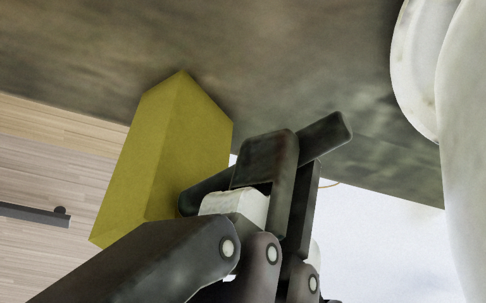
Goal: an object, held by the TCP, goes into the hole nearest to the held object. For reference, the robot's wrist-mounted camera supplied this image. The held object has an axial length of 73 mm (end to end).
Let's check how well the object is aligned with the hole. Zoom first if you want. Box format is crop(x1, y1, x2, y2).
crop(130, 160, 230, 260)
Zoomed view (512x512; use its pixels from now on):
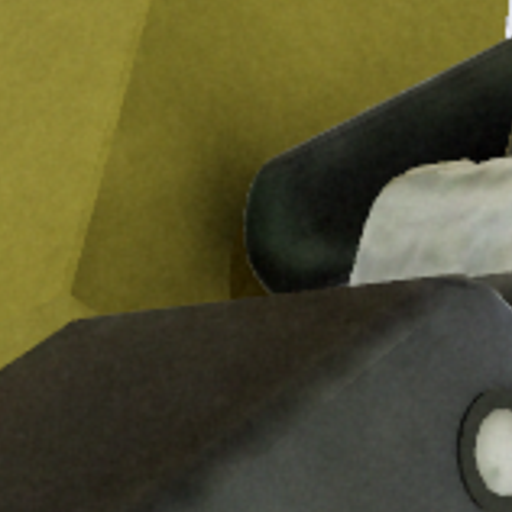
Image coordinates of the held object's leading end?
(277, 239)
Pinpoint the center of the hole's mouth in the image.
(288, 290)
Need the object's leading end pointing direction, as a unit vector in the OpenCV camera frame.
[-0.79, 0.43, 0.43]
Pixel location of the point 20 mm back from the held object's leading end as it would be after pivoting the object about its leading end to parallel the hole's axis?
(480, 155)
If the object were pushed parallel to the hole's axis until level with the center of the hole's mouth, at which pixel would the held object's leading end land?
(266, 243)
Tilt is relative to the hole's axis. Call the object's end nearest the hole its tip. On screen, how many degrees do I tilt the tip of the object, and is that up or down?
4°, up
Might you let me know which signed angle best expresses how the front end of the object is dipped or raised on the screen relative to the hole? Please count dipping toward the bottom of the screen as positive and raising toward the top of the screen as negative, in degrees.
+4°
